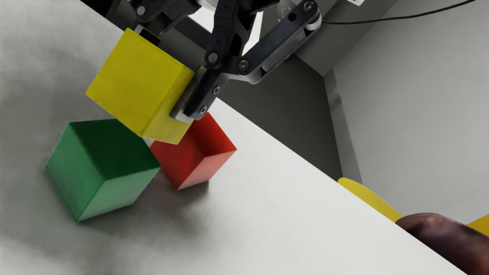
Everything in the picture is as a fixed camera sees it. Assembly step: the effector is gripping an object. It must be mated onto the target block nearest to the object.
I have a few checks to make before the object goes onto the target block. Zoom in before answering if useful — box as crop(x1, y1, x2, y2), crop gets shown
crop(0, 0, 200, 200)
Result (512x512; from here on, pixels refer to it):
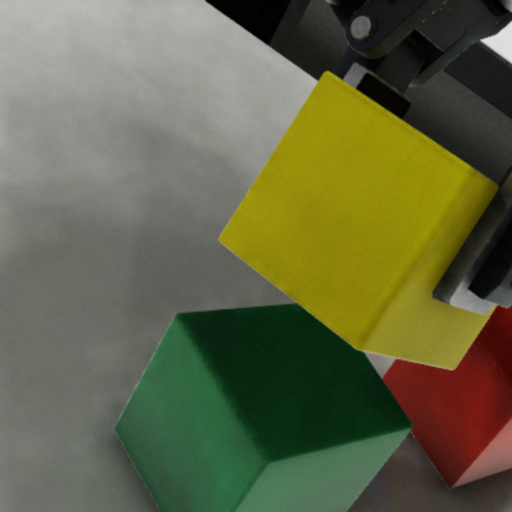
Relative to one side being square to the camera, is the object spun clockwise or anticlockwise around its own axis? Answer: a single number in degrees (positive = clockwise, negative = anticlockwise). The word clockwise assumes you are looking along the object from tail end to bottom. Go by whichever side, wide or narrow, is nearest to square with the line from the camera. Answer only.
+32.4
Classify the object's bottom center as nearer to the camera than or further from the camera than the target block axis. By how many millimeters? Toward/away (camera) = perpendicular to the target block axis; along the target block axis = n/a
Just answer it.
0.3 mm further
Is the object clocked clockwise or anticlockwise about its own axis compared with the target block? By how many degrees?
4.6° anticlockwise
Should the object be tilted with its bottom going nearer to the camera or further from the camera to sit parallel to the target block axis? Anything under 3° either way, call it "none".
Further
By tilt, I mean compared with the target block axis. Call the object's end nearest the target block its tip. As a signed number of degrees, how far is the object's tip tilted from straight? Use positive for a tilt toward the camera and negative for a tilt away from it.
+26.2°
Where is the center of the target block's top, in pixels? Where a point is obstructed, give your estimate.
[301, 371]
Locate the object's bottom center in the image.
[342, 310]
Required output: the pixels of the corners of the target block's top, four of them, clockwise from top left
[173, 311], [329, 298], [416, 426], [266, 462]
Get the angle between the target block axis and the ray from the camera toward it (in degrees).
48.9
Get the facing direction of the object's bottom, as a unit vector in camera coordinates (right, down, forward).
[-0.56, 0.83, 0.06]
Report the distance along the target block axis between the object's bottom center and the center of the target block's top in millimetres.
24.6 mm
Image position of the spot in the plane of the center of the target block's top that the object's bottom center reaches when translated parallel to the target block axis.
[302, 371]
